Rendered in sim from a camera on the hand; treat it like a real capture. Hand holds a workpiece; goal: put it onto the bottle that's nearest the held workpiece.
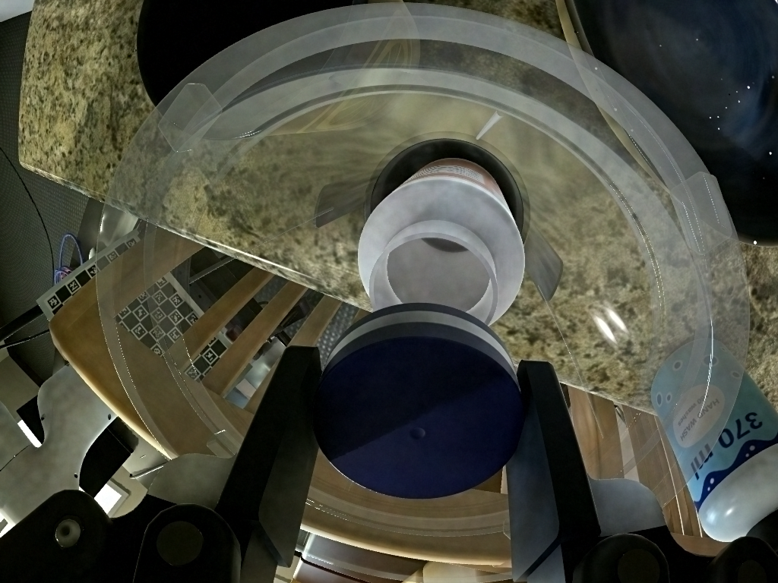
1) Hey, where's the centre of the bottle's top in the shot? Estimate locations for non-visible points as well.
(432, 295)
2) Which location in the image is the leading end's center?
(419, 391)
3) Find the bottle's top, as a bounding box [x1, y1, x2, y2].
[368, 232, 497, 350]
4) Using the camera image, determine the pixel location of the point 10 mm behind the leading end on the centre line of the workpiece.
(418, 421)
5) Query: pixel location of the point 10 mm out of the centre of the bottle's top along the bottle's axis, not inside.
(427, 315)
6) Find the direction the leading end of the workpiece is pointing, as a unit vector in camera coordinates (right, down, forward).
[0.09, -0.33, 0.94]
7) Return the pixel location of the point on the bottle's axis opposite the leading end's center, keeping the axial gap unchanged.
(419, 344)
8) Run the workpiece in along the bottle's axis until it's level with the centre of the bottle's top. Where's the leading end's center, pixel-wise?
(431, 337)
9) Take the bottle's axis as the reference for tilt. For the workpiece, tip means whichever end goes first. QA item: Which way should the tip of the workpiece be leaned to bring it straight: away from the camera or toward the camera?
The tip should be leaned 7° toward the camera.
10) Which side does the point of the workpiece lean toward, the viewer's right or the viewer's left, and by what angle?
The viewer's left, 6°
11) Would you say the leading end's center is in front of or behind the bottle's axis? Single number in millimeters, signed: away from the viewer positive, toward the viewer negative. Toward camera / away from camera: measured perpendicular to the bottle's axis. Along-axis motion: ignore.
11.6
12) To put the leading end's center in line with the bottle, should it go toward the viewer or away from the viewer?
toward
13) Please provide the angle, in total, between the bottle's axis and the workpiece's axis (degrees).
9 degrees
